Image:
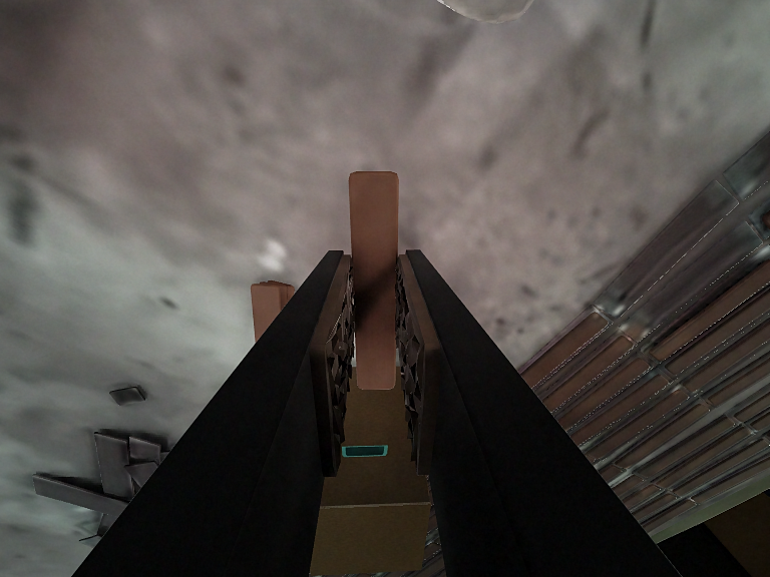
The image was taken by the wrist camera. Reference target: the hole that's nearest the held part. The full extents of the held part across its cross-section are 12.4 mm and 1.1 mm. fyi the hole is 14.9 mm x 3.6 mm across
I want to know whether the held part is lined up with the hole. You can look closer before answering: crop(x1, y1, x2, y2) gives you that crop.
crop(250, 280, 530, 560)
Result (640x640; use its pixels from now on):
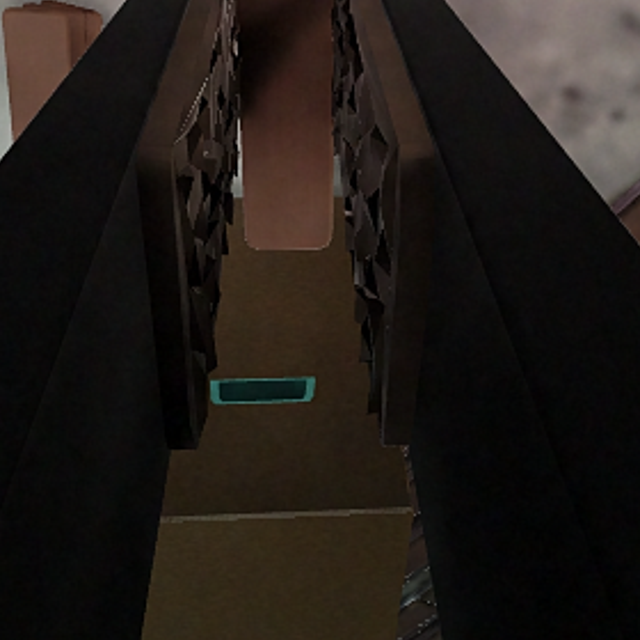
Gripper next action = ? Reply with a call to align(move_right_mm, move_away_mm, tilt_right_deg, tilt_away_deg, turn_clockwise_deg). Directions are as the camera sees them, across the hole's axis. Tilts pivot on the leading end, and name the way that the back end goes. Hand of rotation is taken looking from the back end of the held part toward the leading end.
align(-4.0, 2.3, 1, -4, -2)
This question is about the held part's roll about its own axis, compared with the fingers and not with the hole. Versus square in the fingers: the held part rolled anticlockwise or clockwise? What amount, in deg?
Clockwise, 1 degree
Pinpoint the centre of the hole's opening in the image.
(262, 390)
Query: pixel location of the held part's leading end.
(288, 249)
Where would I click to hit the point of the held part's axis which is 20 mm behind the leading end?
(287, 126)
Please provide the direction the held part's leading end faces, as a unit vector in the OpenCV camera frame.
[0.00, 0.93, 0.37]
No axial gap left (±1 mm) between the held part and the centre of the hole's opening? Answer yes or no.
No
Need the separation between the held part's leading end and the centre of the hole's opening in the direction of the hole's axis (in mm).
33.0 mm
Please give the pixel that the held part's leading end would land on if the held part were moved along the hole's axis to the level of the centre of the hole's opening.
(287, 403)
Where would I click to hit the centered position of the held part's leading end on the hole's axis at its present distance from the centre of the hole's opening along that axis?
(260, 238)
